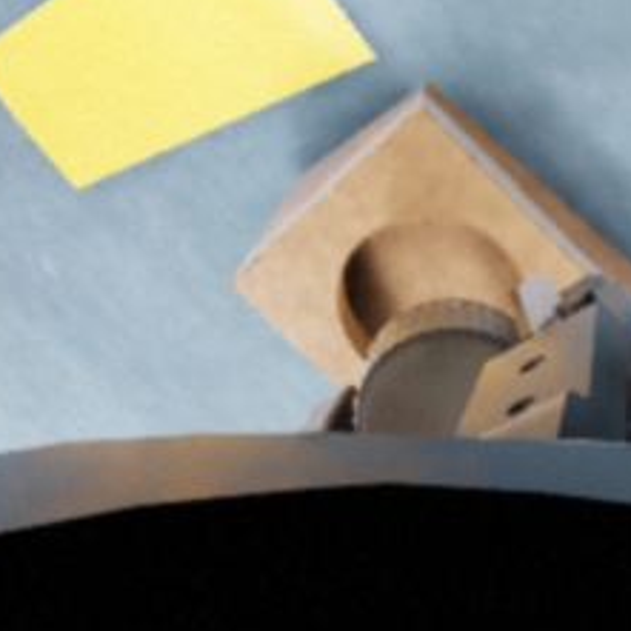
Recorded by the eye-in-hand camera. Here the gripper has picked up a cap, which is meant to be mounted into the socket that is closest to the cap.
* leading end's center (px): (456, 388)
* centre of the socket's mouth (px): (431, 305)
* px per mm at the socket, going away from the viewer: 4.9
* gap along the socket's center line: 27.3 mm
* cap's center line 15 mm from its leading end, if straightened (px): (458, 432)
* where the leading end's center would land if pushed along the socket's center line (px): (454, 324)

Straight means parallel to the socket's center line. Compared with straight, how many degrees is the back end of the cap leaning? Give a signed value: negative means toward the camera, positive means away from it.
-9°

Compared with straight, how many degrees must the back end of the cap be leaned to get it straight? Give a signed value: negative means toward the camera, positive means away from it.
+9°

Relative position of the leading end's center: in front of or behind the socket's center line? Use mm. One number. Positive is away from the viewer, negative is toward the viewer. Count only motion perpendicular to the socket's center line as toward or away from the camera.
3.8

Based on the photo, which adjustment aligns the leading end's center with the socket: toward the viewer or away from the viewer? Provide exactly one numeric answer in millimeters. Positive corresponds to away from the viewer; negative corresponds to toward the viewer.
-3.8
